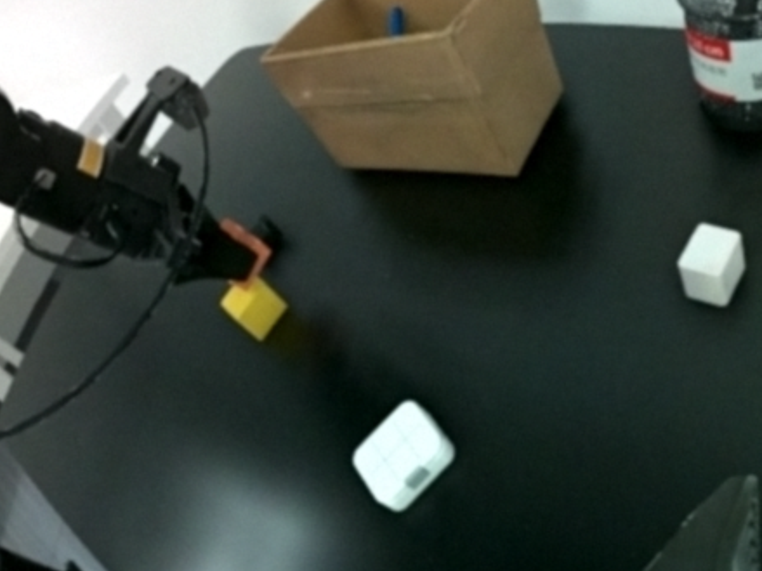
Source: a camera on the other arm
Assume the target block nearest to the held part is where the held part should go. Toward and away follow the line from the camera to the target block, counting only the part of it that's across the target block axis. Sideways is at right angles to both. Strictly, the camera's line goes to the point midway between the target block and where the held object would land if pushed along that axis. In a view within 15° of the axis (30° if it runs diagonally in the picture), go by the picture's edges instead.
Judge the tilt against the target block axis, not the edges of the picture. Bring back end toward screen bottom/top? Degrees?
Toward screen top, 11°
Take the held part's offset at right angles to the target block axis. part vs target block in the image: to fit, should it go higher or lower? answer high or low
low
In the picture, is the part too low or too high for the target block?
It's too high in the picture.
